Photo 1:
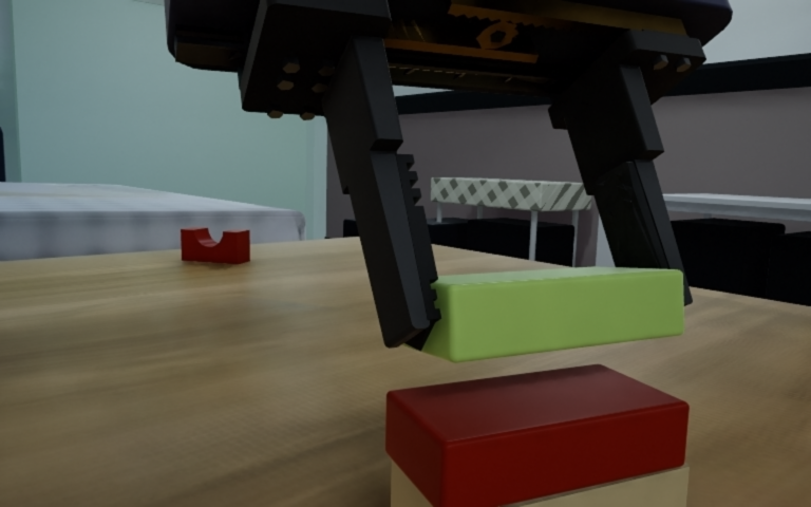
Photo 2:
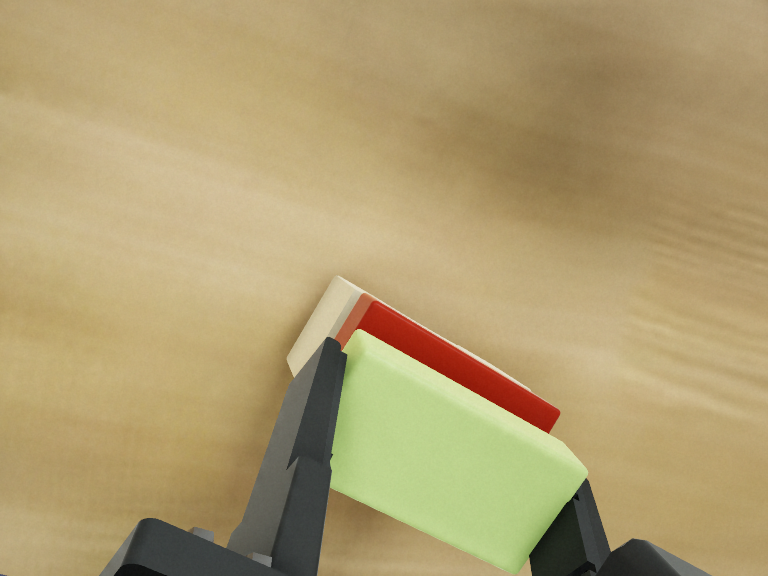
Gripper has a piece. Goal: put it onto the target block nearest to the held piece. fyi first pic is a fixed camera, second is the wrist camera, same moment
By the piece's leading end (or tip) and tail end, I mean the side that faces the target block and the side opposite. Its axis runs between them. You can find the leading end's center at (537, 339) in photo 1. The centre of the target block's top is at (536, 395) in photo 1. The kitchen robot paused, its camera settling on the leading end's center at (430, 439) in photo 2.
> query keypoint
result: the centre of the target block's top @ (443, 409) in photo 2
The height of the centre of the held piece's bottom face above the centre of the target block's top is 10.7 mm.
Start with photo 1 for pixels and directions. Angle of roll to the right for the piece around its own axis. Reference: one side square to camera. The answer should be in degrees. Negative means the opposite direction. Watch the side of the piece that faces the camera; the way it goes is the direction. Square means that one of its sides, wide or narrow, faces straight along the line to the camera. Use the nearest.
35.5
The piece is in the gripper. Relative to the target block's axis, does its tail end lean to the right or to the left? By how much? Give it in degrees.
Left, 4.5°
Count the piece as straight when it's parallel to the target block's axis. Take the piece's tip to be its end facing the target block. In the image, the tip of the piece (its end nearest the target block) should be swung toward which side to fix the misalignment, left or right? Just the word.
left
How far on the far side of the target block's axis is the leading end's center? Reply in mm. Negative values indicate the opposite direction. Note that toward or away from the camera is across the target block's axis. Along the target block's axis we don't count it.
7.3
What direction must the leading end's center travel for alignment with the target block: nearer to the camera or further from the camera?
Nearer
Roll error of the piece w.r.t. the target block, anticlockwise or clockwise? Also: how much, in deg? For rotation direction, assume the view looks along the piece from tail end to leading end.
Anticlockwise, 0.8°
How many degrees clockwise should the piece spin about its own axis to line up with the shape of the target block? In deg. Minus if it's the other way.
0.8
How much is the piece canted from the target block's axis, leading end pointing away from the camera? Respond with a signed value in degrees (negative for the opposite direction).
-6.0
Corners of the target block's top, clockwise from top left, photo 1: (382, 389), (599, 361), (694, 402), (444, 445)
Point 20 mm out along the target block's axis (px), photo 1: (541, 306)
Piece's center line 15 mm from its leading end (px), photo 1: (535, 274)
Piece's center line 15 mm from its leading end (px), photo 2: (447, 471)
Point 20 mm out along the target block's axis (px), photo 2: (471, 437)
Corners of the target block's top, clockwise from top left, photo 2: (374, 298), (565, 411), (505, 511), (308, 407)
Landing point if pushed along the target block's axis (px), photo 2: (417, 423)
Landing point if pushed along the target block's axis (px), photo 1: (535, 384)
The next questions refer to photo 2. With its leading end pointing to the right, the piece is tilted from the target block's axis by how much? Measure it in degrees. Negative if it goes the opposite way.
3.8
